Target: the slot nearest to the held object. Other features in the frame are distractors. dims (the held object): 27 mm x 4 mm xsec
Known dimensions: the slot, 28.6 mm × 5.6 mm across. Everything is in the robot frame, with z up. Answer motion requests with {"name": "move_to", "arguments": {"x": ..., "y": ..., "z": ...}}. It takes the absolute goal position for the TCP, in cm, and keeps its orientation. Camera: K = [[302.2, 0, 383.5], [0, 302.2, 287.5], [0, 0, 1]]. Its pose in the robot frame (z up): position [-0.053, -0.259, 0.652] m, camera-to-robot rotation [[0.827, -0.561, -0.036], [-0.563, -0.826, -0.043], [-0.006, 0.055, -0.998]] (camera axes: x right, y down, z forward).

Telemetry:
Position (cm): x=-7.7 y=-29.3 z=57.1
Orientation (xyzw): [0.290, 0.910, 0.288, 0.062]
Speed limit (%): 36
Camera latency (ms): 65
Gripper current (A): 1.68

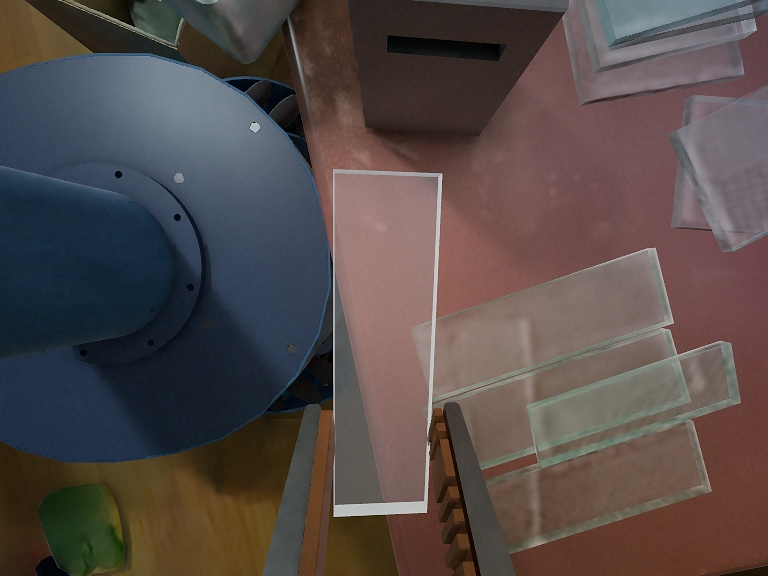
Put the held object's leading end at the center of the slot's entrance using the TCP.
{"name": "move_to", "arguments": {"x": -4.9, "y": -27.6, "z": 57.1}}
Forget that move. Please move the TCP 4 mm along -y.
{"name": "move_to", "arguments": {"x": -7.7, "y": -29.7, "z": 57.1}}
